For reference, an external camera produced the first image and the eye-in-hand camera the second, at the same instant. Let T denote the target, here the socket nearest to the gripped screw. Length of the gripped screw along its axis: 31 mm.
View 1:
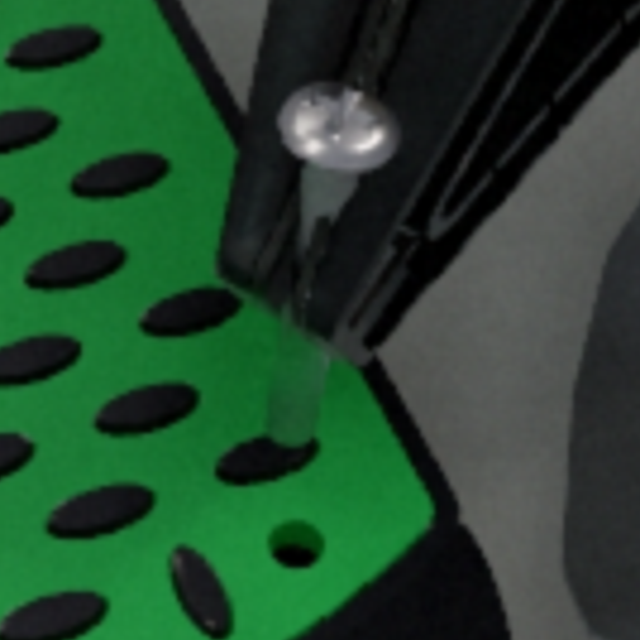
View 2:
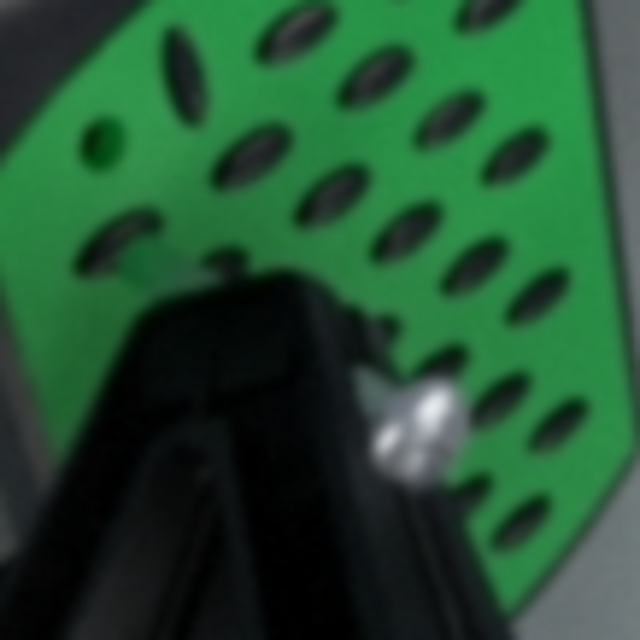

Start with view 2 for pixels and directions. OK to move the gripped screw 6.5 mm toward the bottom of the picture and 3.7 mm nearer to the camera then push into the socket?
No. That move goes the wrong way. Tilt the gripped screw's back end 5.4° toward the top of the picture, pivoting on its leading end. Move the gripped screw 6.5 mm toward the top of the picture and 3.7 mm nearer to the camera. Then slide it straight in.
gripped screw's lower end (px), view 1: (290, 426)
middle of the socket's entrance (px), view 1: (296, 544)
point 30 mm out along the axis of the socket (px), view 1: (324, 283)
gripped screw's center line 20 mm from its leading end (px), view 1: (322, 233)
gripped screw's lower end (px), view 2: (140, 259)
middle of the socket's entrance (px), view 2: (103, 145)
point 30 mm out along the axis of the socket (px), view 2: (402, 265)
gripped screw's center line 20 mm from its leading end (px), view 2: (318, 373)
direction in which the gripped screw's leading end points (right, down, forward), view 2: [-0.55, -0.37, 0.74]
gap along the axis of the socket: 4.5 mm
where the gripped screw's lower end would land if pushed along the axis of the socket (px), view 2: (102, 241)
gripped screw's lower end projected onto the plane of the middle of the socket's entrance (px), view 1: (286, 462)
